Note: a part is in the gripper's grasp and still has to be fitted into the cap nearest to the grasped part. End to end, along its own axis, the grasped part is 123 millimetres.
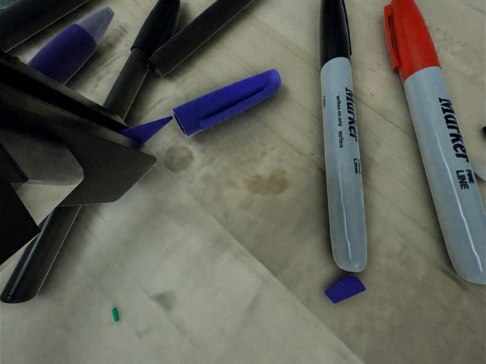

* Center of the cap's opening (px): (179, 124)
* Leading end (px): (172, 116)
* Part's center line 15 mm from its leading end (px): (136, 137)
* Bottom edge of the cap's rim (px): (185, 135)
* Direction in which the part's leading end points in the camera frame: [0.69, -0.61, 0.38]
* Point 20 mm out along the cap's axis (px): (129, 147)
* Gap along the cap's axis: 1 mm
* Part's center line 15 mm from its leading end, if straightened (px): (134, 134)
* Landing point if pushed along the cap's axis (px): (175, 115)

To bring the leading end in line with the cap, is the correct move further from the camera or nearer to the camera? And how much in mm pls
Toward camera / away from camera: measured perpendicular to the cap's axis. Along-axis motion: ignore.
Hard to tell from this view: somewhere between 13 mm nearer and 4 mm further. I'd look again from closer, or from another side.

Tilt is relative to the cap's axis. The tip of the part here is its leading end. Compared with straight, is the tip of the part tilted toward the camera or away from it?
The tip is tilted 12.2° away from the camera.

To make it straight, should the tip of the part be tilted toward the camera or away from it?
The tip should be tilted 12.2° toward the camera.

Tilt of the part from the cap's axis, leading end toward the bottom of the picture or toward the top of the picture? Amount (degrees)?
Up, 4.4 deg

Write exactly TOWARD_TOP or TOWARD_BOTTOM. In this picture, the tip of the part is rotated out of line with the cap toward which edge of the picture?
TOWARD_TOP
